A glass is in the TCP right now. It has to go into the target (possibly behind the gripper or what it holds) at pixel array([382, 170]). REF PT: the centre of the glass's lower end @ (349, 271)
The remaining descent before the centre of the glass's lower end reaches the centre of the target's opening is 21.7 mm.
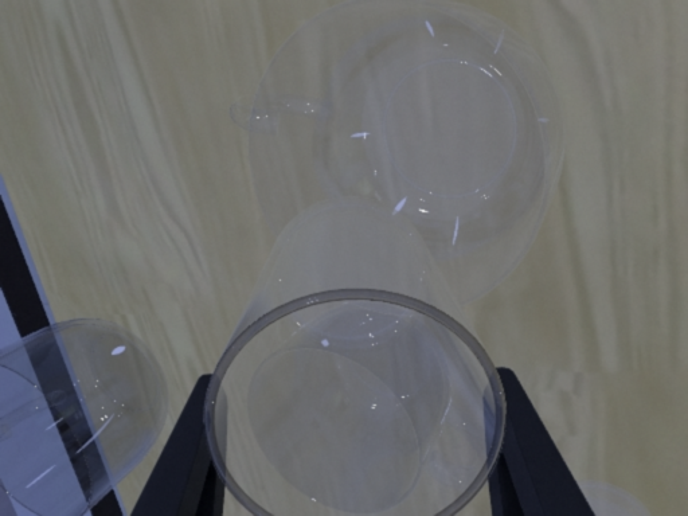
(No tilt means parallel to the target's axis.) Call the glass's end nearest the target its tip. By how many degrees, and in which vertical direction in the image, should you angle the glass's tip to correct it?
3° up

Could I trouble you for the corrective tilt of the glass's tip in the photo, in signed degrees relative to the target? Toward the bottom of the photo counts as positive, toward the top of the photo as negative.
-3°

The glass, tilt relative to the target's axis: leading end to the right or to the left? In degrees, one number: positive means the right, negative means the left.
-26

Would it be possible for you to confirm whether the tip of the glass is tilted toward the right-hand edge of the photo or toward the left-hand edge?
It is tilted toward the left-hand edge.

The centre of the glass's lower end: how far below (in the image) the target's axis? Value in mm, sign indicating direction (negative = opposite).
26.0
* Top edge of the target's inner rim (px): (386, 0)
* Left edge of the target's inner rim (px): (251, 154)
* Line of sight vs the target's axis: 26°
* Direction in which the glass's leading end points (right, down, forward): [0.00, -0.34, 0.94]
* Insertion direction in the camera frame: [0.43, -0.35, 0.83]
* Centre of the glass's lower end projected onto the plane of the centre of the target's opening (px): (377, 247)
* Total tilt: 26°
